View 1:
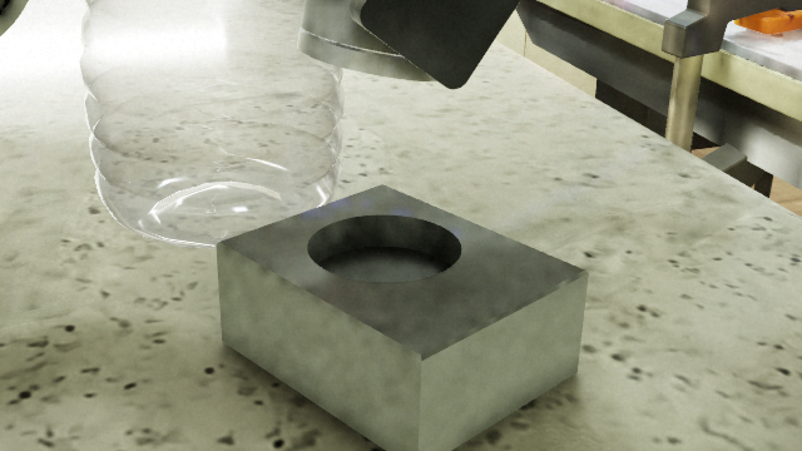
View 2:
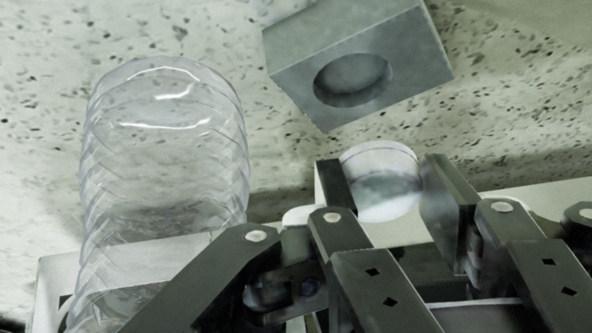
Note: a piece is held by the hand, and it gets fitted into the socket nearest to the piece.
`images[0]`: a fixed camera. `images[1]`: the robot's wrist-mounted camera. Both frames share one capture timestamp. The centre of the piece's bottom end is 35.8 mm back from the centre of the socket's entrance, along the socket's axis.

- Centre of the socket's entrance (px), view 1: (384, 246)
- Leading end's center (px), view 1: (377, 63)
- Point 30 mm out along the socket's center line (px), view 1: (387, 94)
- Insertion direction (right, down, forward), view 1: [-0.02, 0.91, 0.42]
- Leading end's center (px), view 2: (374, 170)
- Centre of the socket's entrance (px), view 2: (352, 82)
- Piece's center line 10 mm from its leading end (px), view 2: (380, 193)
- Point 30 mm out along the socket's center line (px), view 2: (369, 152)
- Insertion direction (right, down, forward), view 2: [-0.13, -0.84, 0.52]
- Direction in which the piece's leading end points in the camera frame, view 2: [-0.08, -0.73, 0.68]
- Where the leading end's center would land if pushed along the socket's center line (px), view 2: (354, 85)
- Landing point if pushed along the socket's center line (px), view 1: (375, 249)

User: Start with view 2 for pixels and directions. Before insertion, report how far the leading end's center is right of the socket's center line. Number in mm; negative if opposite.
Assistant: 0.2

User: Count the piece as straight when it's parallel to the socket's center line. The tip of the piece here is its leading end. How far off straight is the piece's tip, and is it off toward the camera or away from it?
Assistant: 12°, away from the camera

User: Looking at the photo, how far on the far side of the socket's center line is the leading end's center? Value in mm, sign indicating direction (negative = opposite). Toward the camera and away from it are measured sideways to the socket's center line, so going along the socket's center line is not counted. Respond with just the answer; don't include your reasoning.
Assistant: 2.1

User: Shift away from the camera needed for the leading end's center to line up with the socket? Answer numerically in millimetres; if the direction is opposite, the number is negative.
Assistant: -2.1
